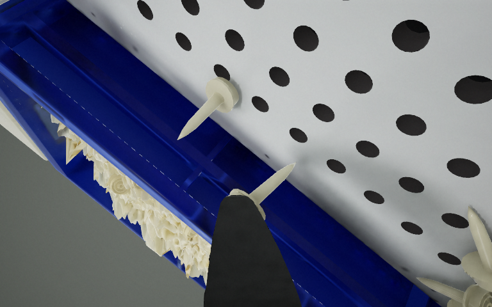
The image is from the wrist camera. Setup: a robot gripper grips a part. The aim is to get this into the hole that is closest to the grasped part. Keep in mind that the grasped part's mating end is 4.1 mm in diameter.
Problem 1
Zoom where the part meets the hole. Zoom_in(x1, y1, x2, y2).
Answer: zoom_in(250, 80, 380, 210)
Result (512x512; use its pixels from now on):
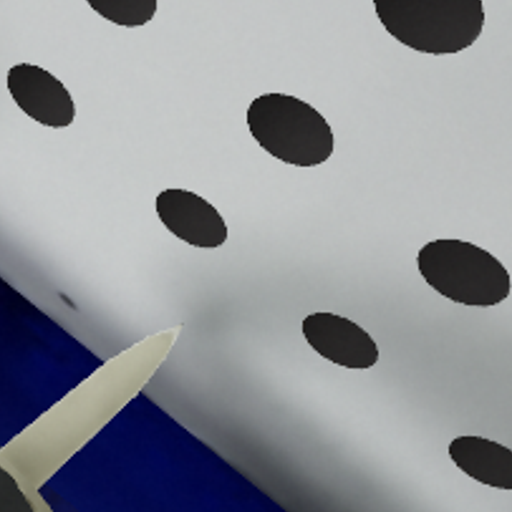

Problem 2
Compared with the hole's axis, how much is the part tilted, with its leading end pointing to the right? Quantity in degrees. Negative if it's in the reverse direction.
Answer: 12

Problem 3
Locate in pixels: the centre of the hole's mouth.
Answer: (190, 218)

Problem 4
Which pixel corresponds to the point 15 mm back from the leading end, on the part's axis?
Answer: (99, 397)

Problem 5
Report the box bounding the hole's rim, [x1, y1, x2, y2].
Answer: [155, 188, 227, 248]

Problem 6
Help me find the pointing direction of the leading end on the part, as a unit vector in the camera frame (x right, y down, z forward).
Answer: [0.72, -0.56, 0.41]

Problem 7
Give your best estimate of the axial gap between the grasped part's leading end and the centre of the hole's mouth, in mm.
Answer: 13.2

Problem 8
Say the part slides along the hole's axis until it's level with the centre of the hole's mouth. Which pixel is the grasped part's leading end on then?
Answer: (235, 248)
